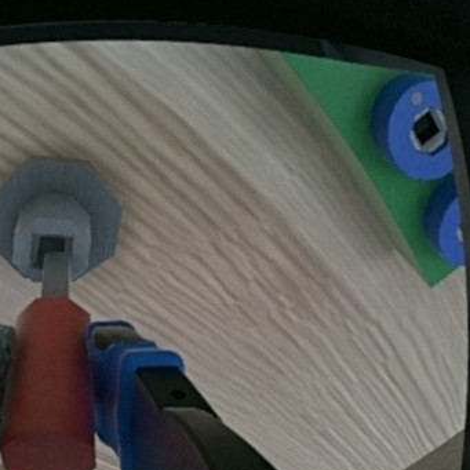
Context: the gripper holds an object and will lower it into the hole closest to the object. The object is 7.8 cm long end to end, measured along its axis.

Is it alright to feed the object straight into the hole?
Not yet. Turn the object 9° clockwise, as seen from its rear end. Shift the object 2.5 mm left and 1.5 mm to the near side. Then push it straight in.
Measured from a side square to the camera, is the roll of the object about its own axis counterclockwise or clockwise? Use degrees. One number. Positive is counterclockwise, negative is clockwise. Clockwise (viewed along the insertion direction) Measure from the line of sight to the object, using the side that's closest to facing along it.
7
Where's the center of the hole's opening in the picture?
(51, 252)
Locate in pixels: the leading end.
(58, 260)
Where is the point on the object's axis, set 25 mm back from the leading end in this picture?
(55, 305)
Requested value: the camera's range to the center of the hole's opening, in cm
15.9 cm
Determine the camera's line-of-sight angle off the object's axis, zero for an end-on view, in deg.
30°
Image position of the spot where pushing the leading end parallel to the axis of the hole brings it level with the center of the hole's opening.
(58, 257)
